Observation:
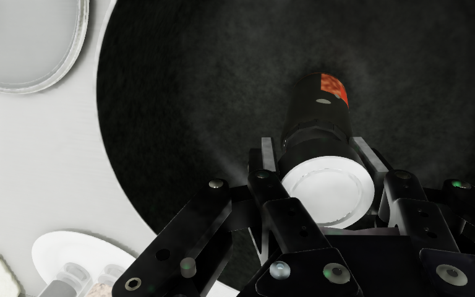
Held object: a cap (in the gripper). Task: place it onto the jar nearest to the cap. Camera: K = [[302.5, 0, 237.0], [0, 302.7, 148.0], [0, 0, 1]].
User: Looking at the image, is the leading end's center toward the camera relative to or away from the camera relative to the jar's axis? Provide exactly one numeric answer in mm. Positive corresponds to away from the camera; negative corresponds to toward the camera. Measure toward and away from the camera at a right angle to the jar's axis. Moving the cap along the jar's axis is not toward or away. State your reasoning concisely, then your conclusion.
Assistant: Leading end at (317, 175), jar at (315, 155)
Gap along the axis ≈ 23.5 mm
Pushed straight on, it lands at (318, 149)
Its miss has a component of 5.3 px toward the camera
Scale that way ≈ 1.56 px/mm
Offset = 5.3 / 1.56 = 3.4 mm
Answer: -3.4

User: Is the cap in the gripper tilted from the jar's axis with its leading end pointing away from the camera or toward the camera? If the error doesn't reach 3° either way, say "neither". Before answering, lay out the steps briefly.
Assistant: Leading end at (317, 175)
10 mm back along its center line: (321, 189)
If it were straight, that would be at (316, 189)
The difference has a component of 0.1 px toward the camera
At about 1.76 px/mm, that's 0.1 / 1.76 = 0.1 mm
Its rear end leans asin(0.1 / 10) = 1° that way, so its leading end points away from the camera
Answer: neither
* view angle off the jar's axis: 33°
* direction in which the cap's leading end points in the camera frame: [0.03, -0.51, 0.86]
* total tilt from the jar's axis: 12°
